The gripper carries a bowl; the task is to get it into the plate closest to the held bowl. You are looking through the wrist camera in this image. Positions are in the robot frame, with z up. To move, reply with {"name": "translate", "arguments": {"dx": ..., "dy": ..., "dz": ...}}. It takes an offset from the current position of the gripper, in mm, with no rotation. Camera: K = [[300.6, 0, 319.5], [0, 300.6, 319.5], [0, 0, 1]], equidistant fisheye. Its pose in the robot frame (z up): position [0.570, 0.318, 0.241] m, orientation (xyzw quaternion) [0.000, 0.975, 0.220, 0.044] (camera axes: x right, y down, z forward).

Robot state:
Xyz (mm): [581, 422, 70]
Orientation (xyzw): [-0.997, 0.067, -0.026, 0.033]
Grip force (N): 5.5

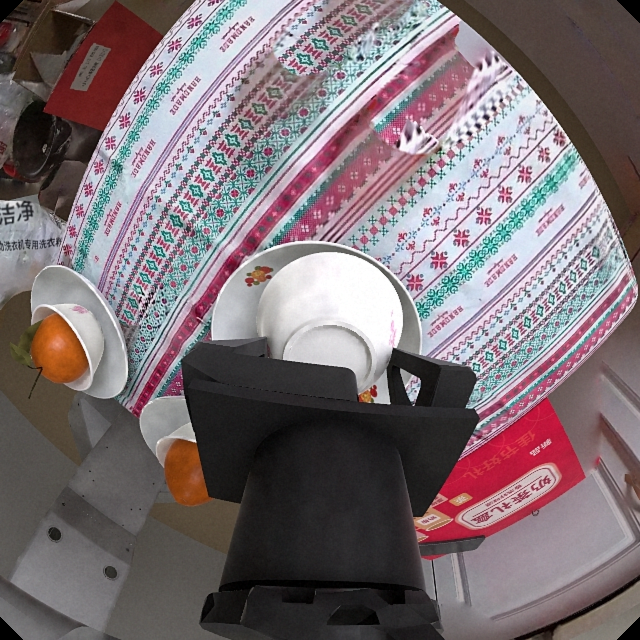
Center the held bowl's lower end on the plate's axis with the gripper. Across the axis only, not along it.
{"name": "translate", "arguments": {"dx": 14, "dy": 27, "dz": 0}}
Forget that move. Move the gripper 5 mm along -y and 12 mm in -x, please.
{"name": "translate", "arguments": {"dx": -12, "dy": -5, "dz": 0}}
